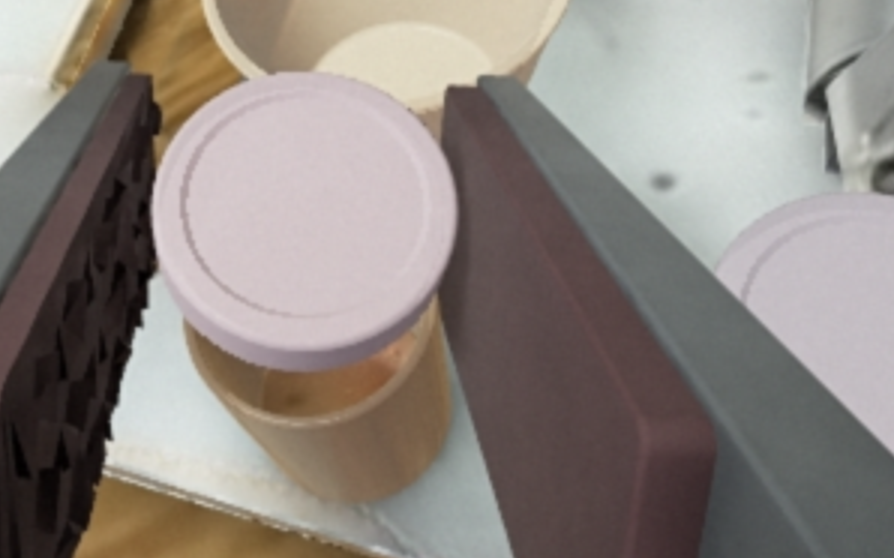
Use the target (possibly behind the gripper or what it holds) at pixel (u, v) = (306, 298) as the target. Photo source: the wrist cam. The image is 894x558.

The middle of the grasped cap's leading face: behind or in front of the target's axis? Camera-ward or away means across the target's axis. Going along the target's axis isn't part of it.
Behind
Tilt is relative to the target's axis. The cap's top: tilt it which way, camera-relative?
Away from the camera.
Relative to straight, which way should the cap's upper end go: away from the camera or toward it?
Its upper end should go away from the camera.
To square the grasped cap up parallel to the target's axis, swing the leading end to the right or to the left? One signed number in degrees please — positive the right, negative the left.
10
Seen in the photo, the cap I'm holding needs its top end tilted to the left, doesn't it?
Yes
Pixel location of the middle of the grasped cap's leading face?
(301, 228)
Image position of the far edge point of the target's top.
(264, 192)
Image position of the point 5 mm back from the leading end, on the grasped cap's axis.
(304, 202)
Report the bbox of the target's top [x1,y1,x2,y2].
[180, 183, 435, 427]
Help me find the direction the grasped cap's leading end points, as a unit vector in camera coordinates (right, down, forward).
[0.00, 0.48, 0.88]
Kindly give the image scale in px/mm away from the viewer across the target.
11.3
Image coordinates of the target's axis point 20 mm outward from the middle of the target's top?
(259, 190)
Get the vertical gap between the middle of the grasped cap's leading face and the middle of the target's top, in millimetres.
5 mm
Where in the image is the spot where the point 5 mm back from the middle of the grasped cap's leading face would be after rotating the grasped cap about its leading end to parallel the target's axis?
(291, 201)
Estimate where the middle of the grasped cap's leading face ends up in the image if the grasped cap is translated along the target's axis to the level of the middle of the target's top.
(311, 253)
